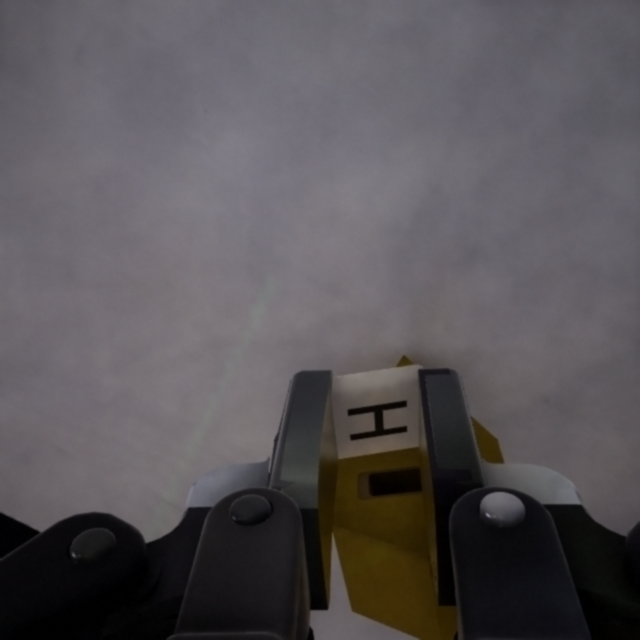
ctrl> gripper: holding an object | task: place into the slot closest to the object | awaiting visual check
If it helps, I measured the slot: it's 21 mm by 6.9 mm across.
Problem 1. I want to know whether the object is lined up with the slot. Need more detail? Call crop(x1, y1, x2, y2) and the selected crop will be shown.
crop(270, 310, 580, 620)
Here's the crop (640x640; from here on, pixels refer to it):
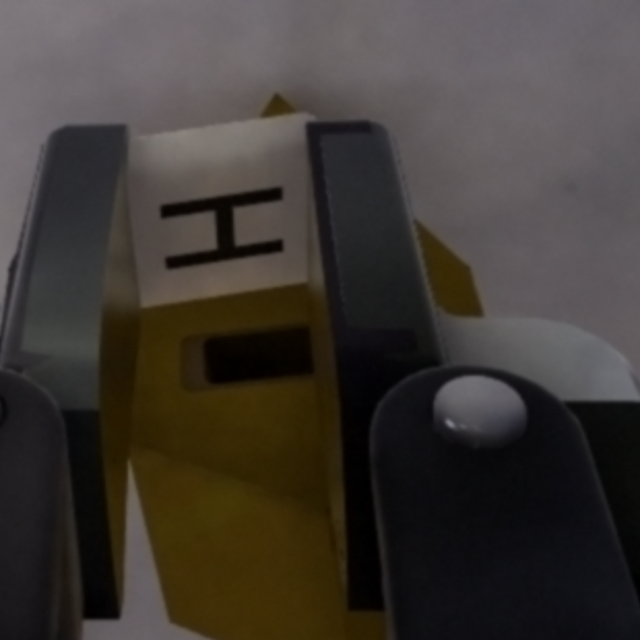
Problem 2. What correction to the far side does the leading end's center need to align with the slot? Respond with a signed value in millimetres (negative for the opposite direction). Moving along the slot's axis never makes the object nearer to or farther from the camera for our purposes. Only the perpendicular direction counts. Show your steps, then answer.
Leading end at [225, 279], slot at [306, 350]
Gap along the axis ≈ 12.0 mm
Pushed straight in, it lands at [242, 373]
Its miss has a component of 13.8 px to the near side
Scale that way ≈ 6.83 px/mm
Offset = 13.8 / 6.83 = 2.0 mm
Answer: 2.0
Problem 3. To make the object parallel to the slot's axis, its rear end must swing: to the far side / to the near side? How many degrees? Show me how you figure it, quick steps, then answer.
If it were straight, the object would be seen about 52° from end-on
It's seen about 39° from end-on
Its rear end leans 52 - 39 = 13° to the near side, so its leading end points to the far side
Answer: Far side, 13°
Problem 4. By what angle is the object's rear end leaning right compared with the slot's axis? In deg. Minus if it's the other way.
5
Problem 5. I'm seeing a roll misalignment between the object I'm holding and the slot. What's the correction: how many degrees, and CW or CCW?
8° CW
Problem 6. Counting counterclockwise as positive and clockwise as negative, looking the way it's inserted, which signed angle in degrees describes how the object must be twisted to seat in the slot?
-8°
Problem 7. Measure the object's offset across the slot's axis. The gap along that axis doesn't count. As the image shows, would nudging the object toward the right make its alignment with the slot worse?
No
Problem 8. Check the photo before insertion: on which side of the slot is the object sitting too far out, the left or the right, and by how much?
The left, 6.7 mm
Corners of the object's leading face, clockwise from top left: [125, 275], [315, 246], [326, 283], [132, 314]
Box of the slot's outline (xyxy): [203, 315, 416, 385]
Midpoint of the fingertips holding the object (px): [223, 198]
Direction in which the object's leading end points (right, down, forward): [0.09, 0.77, 0.64]
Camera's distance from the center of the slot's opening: 14.6 cm
